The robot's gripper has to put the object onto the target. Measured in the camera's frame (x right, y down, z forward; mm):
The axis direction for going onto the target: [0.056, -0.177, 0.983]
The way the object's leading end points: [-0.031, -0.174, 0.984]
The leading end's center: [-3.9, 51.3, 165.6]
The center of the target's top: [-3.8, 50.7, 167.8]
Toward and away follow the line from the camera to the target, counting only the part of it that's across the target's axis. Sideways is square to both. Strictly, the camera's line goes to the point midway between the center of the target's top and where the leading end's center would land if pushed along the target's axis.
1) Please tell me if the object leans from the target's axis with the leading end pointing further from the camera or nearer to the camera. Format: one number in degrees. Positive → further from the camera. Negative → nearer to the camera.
+1

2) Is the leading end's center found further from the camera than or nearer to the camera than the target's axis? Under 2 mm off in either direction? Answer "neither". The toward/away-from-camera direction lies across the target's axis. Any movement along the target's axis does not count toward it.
neither

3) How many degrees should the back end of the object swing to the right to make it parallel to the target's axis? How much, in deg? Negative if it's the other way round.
-5
